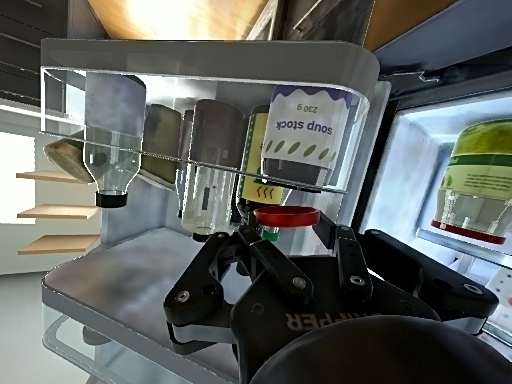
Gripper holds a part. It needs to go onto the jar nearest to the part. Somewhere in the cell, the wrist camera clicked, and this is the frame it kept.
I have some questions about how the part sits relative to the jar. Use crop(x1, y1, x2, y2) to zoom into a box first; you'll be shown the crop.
crop(230, 150, 340, 260)
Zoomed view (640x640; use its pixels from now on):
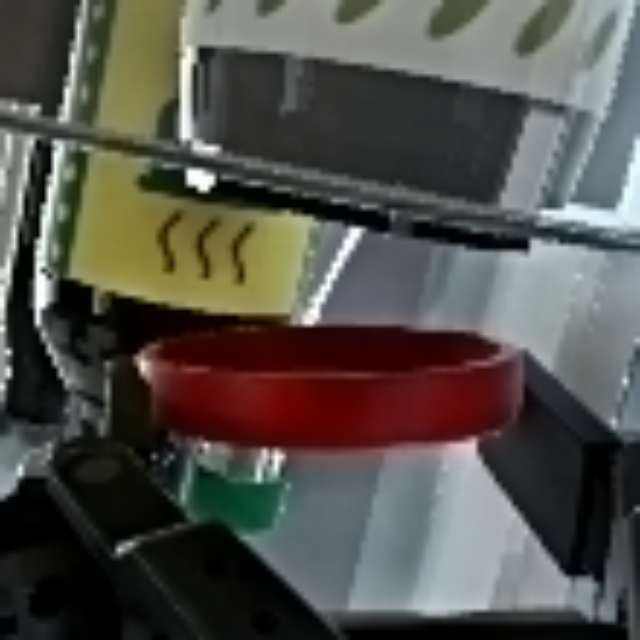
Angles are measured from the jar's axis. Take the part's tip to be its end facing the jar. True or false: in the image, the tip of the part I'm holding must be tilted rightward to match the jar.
True
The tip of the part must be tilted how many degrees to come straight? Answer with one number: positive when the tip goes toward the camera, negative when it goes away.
+4°
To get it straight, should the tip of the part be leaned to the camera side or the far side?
Lean it 4° to the camera side.
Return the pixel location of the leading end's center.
(321, 346)
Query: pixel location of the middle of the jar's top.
(353, 214)
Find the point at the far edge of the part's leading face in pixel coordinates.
(329, 324)
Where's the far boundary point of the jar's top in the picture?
(355, 205)
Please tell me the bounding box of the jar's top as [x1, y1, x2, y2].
[189, 179, 525, 256]
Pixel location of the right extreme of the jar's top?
(528, 252)
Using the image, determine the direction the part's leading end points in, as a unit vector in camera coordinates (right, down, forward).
[-0.03, -1.00, -0.02]
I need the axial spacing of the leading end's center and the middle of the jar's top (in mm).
23.5 mm
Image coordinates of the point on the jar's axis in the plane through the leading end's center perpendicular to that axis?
(322, 345)
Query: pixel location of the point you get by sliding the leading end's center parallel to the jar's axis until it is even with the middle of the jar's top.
(353, 214)
